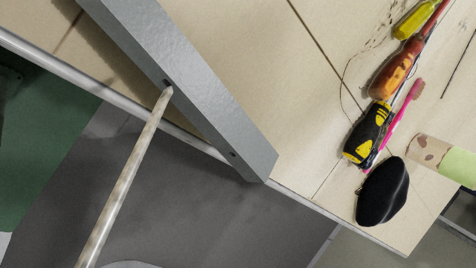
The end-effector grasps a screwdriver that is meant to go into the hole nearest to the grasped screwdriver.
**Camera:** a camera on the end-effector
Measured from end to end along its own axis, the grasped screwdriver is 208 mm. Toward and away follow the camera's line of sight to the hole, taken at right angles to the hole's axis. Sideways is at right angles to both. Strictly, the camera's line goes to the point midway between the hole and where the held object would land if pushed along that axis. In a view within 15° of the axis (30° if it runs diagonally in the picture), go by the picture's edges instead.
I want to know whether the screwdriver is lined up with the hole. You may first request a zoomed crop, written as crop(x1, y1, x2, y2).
crop(110, 30, 210, 130)
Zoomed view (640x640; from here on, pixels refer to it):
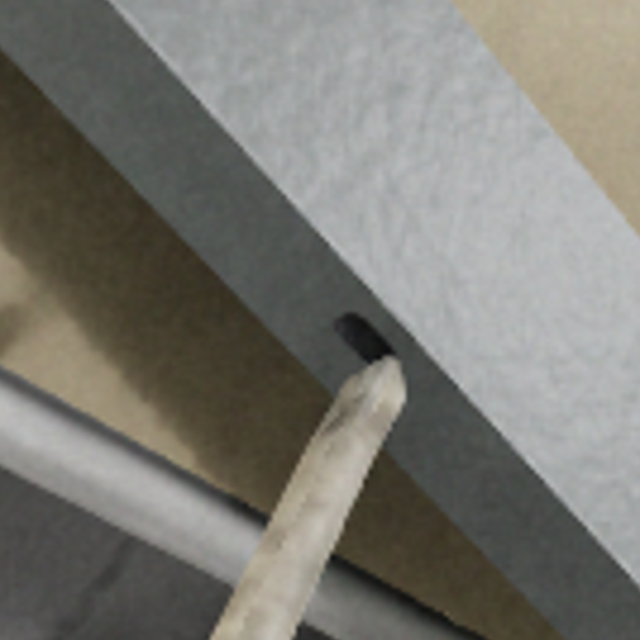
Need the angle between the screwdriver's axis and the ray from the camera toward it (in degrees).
40
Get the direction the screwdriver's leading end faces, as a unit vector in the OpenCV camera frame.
[0.11, -0.70, 0.71]
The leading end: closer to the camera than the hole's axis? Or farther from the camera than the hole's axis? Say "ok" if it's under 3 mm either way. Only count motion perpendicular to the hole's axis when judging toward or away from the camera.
closer
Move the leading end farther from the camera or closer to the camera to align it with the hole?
farther
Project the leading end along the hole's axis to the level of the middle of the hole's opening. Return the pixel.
(419, 328)
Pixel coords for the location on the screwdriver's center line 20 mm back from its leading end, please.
(327, 492)
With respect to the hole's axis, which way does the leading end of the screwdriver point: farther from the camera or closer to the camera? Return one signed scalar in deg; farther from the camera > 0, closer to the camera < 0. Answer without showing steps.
22
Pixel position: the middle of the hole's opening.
(364, 340)
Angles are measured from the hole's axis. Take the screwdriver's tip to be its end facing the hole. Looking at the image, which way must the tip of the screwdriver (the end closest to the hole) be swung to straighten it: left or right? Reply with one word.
right
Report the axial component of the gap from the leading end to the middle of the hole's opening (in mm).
5
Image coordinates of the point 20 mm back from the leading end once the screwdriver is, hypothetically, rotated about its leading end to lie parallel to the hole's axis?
(264, 508)
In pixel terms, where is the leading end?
(391, 360)
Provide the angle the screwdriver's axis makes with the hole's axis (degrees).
24
